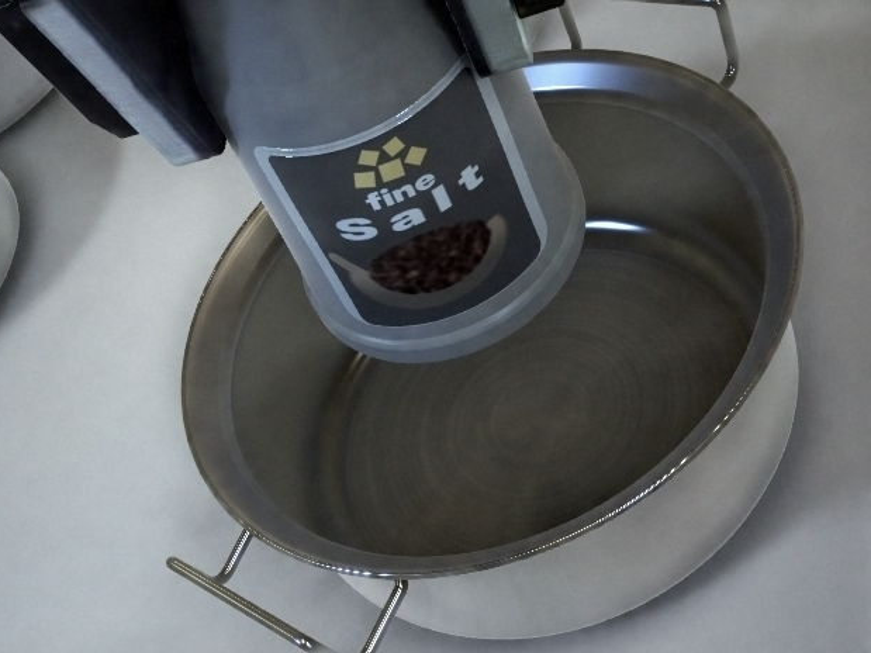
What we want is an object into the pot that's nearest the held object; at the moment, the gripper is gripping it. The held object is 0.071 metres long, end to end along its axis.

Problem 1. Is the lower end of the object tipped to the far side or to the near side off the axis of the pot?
far side
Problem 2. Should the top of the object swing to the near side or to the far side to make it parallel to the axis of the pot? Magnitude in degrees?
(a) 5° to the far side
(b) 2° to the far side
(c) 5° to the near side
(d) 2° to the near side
a
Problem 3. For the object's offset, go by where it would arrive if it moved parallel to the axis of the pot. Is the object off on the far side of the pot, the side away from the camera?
Yes
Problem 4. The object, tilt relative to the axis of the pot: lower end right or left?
left
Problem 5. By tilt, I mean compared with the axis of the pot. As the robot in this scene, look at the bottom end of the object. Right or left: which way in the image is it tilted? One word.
left
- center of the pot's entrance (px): (458,282)
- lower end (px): (444,246)
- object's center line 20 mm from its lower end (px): (403,162)
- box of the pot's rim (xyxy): [188, 54, 792, 567]
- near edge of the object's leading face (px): (502,345)
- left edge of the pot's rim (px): (194,438)
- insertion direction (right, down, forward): [0.44, 0.54, 0.72]
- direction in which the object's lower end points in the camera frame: [0.37, 0.50, 0.78]
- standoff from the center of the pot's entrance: 3.6 mm
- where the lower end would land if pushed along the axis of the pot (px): (453,260)
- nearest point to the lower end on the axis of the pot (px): (450,268)
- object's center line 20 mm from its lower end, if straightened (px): (394,158)
